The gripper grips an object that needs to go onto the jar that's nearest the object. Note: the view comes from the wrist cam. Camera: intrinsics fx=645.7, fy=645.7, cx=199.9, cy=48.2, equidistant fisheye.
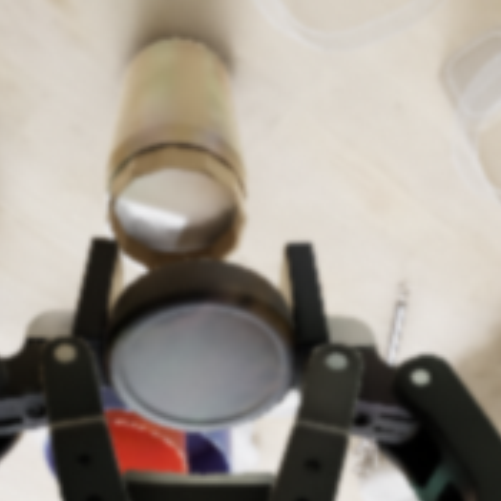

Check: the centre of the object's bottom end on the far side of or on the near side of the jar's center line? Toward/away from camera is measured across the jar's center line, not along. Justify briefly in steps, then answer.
Leading end at [200, 333], jar at [175, 225]
Gap along the axis ≈ 36.4 mm
Pushed straight on, it lands at [198, 249]
Its miss has a component of 23.3 px to the far side
Scale that way ≈ 2.62 px/mm
Offset = 23.3 / 2.62 = 8.9 mm
Final answer: far side
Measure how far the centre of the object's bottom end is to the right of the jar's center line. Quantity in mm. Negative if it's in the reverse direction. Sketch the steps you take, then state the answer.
Leading end at [200, 333], jar at [175, 225]
Gap along the axis ≈ 36.4 mm
Pushed straight on, it lands at [198, 249]
Its miss has a component of 23.7 px right
Scale that way ≈ 3.32 px/mm
Offset = 23.7 / 3.32 = 7.1 mm
Final answer: +7.1
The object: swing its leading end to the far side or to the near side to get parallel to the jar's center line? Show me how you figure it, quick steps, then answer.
If it were straight, the object would be seen about 45° from end-on
It's seen about 38° from end-on
Its rear end leans 45 - 38 = 7° to the near side, so its leading end points to the far side
Final answer: near side
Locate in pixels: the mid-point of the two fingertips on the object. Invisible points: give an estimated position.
[201, 260]
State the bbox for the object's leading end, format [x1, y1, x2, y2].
[107, 255, 292, 398]
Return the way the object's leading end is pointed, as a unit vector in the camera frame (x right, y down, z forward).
[-0.03, -0.21, 0.98]
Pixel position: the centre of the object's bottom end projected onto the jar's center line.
[172, 308]
